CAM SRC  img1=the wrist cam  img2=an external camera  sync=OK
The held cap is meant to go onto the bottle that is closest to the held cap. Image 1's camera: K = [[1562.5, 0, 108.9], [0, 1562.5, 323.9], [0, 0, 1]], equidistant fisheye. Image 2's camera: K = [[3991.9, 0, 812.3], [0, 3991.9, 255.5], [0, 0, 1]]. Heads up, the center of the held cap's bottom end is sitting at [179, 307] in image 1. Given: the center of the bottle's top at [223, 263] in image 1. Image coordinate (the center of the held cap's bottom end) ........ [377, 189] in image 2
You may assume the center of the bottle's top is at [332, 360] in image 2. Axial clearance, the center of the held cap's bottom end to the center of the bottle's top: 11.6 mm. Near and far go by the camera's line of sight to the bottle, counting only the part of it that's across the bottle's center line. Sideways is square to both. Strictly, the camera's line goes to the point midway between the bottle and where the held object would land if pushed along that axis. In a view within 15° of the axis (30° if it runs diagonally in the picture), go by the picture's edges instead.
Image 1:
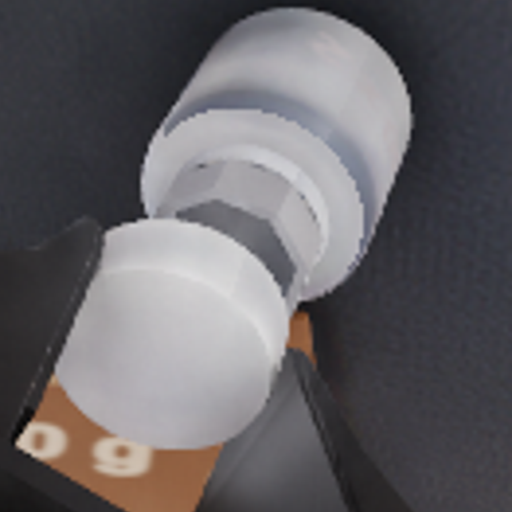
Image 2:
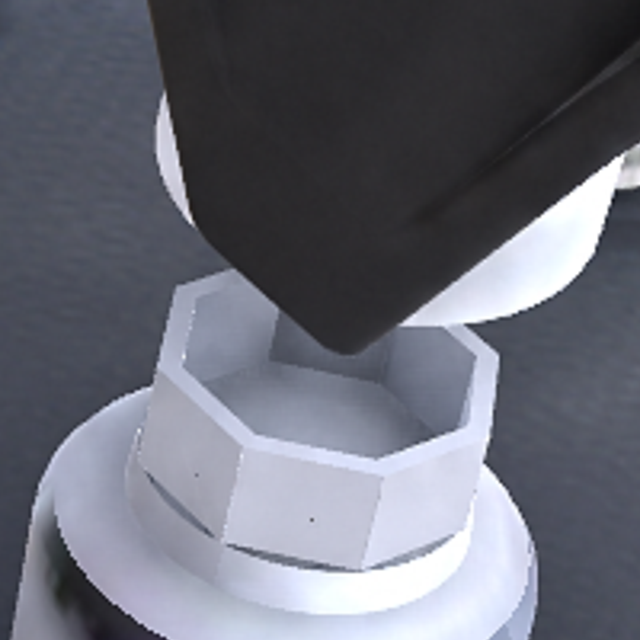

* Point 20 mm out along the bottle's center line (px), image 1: [172, 357]
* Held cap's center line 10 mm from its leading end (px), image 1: [160, 358]
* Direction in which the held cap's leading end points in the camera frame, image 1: [0.25, -0.60, 0.76]
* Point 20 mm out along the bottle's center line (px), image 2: [395, 92]
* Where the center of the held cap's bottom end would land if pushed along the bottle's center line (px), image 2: [341, 341]
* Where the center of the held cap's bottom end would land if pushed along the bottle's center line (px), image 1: [208, 254]
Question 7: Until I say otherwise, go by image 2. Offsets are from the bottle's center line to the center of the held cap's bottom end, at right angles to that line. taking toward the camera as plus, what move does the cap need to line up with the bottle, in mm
+2.2 mm
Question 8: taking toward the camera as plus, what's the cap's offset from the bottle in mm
-2.2 mm
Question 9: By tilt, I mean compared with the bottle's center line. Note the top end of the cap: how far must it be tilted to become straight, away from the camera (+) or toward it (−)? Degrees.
6°
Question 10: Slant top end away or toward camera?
away
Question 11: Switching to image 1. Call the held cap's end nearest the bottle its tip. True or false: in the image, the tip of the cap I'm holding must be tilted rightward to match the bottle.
True
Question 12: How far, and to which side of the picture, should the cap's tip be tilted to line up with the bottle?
6° to the right
